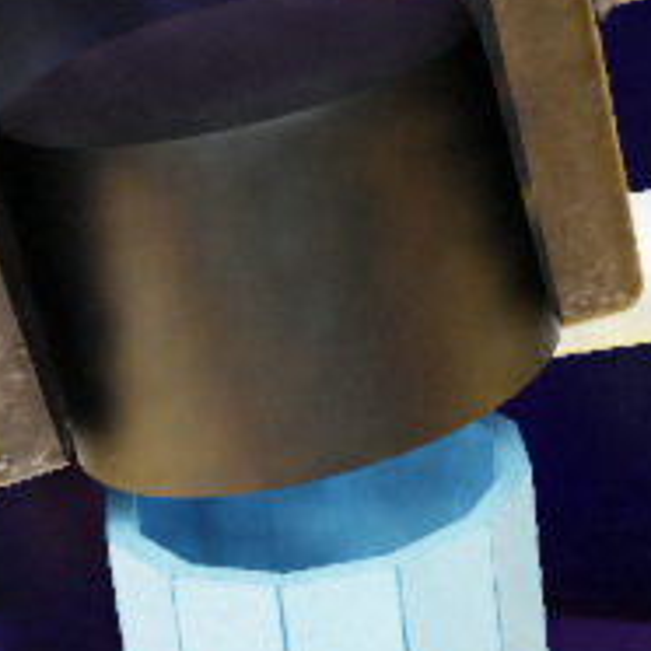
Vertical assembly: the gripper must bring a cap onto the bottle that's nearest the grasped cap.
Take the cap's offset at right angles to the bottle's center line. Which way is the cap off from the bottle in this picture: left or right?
right
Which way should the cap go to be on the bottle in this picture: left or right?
left
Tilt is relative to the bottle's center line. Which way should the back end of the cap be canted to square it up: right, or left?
It should be canted right.
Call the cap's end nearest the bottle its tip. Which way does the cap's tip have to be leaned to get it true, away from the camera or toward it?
Away
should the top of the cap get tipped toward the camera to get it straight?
yes
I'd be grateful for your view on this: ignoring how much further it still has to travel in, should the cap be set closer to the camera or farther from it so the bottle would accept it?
closer
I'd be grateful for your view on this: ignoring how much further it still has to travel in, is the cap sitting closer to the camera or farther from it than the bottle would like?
farther
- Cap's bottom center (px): [324, 381]
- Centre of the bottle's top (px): [319, 476]
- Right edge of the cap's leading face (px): [560, 319]
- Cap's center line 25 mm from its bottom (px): [243, 83]
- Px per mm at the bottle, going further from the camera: 6.1
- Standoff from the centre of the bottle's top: 5.4 mm
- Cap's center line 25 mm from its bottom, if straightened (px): [289, 83]
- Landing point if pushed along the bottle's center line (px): [331, 442]
